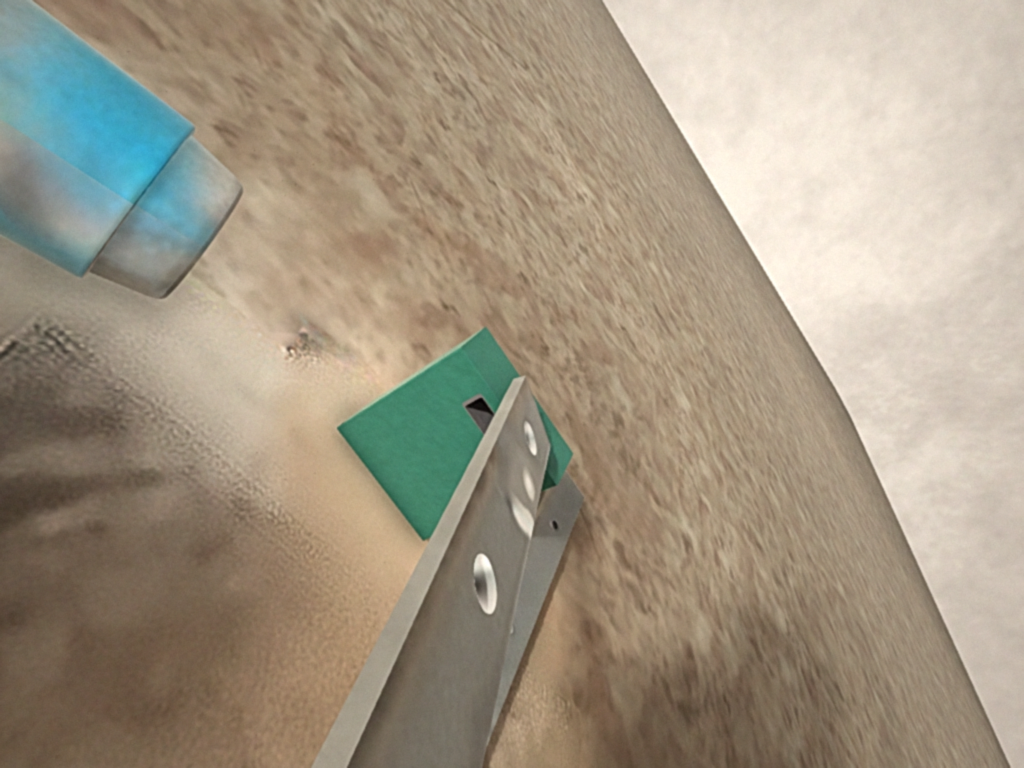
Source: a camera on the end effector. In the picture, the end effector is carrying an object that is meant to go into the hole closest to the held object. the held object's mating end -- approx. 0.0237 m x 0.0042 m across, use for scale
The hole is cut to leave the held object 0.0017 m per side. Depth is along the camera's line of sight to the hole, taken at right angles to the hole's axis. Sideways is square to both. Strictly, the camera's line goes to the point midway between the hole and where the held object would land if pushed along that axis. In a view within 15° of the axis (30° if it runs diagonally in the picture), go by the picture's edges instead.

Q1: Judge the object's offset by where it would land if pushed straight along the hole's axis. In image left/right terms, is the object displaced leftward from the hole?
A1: No

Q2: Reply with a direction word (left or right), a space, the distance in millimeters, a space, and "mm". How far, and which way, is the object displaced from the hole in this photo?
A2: right 4.6 mm

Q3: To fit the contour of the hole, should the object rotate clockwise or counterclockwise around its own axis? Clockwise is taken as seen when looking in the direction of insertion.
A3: Counterclockwise

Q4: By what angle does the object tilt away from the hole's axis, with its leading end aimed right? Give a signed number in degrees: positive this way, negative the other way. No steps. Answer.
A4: -5

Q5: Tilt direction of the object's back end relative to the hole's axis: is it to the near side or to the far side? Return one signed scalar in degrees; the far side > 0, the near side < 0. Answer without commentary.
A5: -13

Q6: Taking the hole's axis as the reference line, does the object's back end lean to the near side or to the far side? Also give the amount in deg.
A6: Near side, 13°

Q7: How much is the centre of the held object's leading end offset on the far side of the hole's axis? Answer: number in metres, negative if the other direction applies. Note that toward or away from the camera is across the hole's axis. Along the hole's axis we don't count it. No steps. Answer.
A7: -0.0167

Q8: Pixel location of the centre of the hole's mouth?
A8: (497, 435)

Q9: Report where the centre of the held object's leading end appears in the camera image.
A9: (532, 412)

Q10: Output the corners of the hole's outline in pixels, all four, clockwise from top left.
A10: (464, 406), (481, 396), (529, 464), (512, 472)

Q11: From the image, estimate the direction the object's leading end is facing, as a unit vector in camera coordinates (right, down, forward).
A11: [0.15, -0.29, 0.94]

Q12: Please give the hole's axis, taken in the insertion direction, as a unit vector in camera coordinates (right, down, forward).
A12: [0.34, -0.40, 0.85]

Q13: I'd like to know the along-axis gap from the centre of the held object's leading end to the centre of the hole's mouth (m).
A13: 0.0026 m

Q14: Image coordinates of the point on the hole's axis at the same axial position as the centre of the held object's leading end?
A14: (494, 439)

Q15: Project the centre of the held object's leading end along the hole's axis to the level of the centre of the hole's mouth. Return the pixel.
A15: (535, 408)

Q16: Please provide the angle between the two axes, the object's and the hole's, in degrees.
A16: 14°
